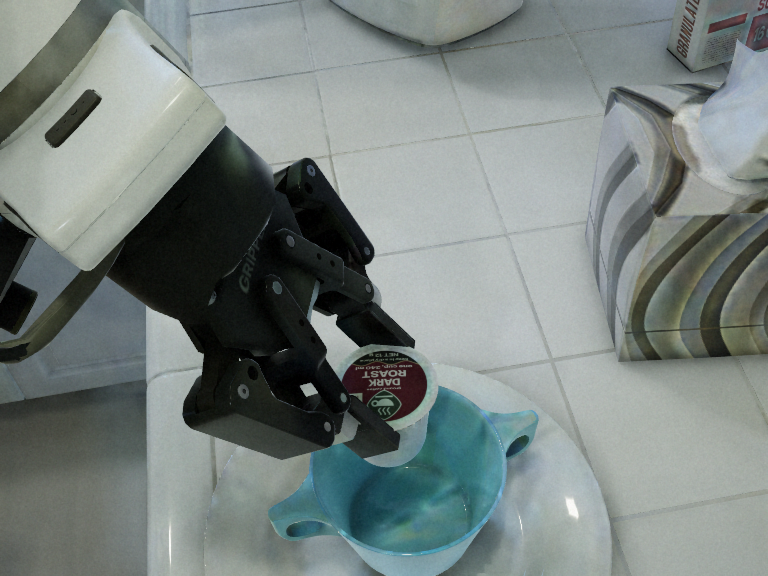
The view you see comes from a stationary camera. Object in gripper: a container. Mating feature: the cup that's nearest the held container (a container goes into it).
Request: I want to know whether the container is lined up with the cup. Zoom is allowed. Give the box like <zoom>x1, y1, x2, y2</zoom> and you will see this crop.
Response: <zoom>170, 216, 530, 576</zoom>
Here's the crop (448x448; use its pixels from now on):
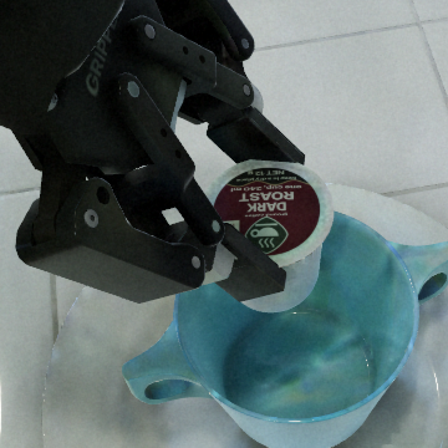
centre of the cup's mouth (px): (295, 306)
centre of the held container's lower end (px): (272, 276)
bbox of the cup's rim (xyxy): [177, 209, 413, 417]
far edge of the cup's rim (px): (287, 209)
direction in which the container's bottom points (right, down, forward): [0.06, 0.66, 0.75]
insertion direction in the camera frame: [0.05, 0.65, 0.76]
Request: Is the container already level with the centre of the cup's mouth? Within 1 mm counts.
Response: yes
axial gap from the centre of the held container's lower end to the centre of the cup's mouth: 0.8 mm
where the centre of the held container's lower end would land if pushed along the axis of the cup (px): (272, 277)
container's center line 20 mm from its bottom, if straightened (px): (270, 249)
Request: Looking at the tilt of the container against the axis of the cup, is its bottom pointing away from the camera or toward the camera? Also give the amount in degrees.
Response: toward, 1°
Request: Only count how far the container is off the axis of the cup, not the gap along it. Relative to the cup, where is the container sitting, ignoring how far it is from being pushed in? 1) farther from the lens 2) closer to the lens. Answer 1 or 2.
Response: 1
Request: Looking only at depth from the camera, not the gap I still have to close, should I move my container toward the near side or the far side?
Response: Toward the near side.
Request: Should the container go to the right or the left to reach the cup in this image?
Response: The right
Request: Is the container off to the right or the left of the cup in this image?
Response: The left
